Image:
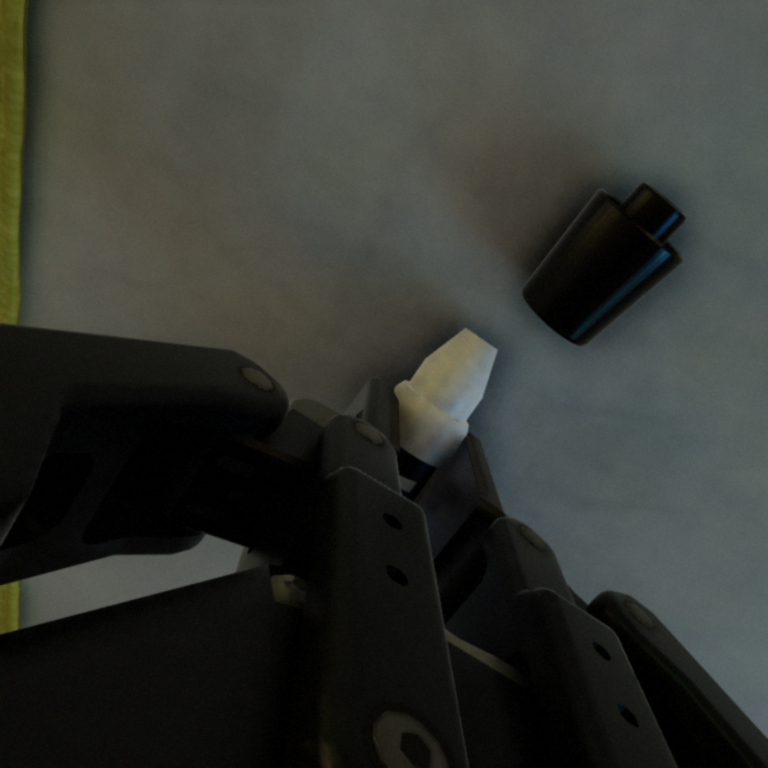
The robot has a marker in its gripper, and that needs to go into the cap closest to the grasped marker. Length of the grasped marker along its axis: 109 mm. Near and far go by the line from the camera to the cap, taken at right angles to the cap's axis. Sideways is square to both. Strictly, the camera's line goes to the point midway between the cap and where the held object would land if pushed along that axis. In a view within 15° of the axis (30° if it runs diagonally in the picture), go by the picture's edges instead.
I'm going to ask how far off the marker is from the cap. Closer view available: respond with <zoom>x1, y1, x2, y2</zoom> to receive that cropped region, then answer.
<zoom>380, 220, 670, 510</zoom>
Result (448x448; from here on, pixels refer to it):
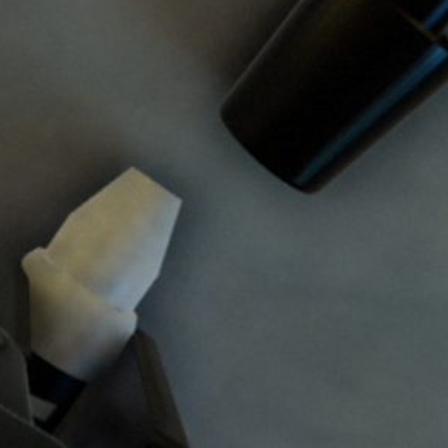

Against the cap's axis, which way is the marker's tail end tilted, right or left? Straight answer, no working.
Right

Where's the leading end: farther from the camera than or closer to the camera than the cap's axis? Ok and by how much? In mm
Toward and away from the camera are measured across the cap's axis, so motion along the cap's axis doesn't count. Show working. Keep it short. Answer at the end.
Leading end at (157, 183), cap at (268, 149)
Gap along the axis ≈ 13.7 mm
Pushed straight in, it lands at (226, 106)
Its miss has a component of 3.8 px farther from the camera
Scale that way ≈ 1.88 px/mm
Offset = 3.8 / 1.88 = 2.0 mm
Answer: 2.0 mm farther

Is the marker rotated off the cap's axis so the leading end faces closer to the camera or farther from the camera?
Farther
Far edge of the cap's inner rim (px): (276, 138)
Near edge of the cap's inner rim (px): (259, 161)
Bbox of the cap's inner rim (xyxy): [223, 109, 313, 190]
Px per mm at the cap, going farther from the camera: 1.9
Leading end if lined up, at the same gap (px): (196, 225)
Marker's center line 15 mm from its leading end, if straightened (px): (88, 259)
